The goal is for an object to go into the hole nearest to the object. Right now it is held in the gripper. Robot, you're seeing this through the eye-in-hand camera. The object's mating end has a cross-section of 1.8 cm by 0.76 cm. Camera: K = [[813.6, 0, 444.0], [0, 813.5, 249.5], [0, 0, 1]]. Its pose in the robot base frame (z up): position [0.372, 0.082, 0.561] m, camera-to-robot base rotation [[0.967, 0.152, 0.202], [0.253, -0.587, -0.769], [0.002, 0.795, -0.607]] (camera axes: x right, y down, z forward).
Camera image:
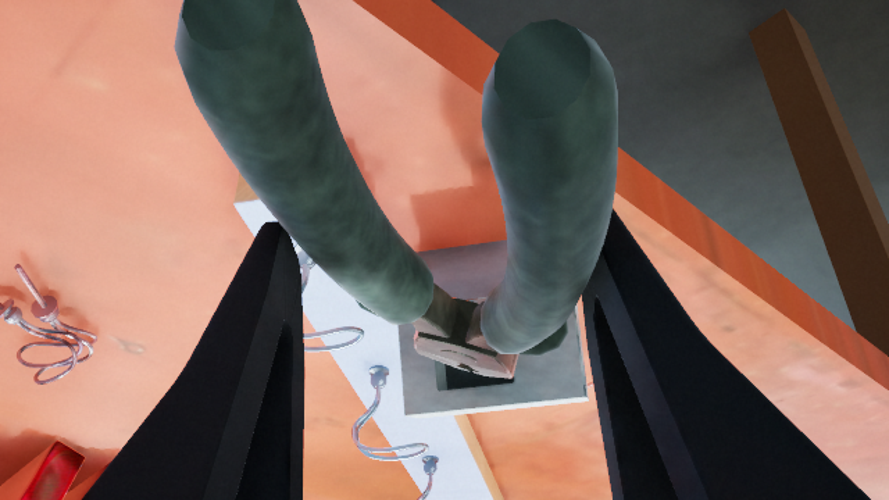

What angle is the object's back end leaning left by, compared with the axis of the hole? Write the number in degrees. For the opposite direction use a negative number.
-7

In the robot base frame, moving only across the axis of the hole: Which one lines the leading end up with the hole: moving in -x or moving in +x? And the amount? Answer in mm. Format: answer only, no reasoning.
-x, 0.3 mm

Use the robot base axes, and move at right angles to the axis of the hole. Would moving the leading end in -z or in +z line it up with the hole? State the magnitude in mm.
+z, 0.1 mm

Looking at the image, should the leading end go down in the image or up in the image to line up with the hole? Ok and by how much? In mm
down, 0.1 mm

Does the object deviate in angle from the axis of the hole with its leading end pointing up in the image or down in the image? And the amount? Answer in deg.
down, 4°

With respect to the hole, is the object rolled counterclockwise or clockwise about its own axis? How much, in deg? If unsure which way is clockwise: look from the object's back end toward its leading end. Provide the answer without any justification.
clockwise, 21°

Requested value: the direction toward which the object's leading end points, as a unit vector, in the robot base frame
[0.31, -0.89, -0.34]

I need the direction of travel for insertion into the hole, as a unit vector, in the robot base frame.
[0.42, -0.82, -0.40]

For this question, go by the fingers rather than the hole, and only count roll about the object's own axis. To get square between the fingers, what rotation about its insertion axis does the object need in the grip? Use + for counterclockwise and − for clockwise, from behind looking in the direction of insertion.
20°

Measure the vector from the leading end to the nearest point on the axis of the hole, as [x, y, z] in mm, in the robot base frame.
[-0.3, -0.2, 0.1]

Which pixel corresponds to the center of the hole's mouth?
(473, 366)

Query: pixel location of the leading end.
(474, 364)

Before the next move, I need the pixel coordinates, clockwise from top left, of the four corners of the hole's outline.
(433, 349), (510, 340), (515, 382), (437, 391)

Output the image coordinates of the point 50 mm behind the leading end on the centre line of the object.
(464, 328)

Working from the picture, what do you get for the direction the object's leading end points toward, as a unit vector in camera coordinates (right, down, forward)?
[0.08, 0.30, 0.95]

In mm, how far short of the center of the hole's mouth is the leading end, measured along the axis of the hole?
Hard to tell when looking along the axis: roughly 0 to 20 mm. A side view would help.

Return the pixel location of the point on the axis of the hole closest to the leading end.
(472, 365)

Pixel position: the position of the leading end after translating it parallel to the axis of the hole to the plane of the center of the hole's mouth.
(475, 365)
